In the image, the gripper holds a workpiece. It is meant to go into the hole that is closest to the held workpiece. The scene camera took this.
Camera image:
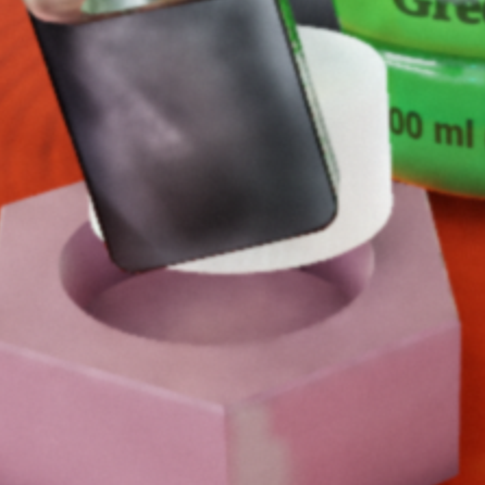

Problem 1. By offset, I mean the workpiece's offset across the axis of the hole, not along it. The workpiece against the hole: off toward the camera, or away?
away
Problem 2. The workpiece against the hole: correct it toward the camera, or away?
toward the camera
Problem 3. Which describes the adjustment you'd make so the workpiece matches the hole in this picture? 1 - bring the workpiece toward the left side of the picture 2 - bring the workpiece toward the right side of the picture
1
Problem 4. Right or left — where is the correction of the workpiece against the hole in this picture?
Left
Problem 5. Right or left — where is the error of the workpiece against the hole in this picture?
Right
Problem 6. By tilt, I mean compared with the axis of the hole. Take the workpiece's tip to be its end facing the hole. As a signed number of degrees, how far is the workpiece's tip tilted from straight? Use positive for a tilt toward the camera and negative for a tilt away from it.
+7°
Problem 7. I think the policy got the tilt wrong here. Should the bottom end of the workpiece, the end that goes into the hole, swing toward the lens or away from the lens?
away
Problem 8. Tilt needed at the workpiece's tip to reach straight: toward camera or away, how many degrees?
Away, 7°
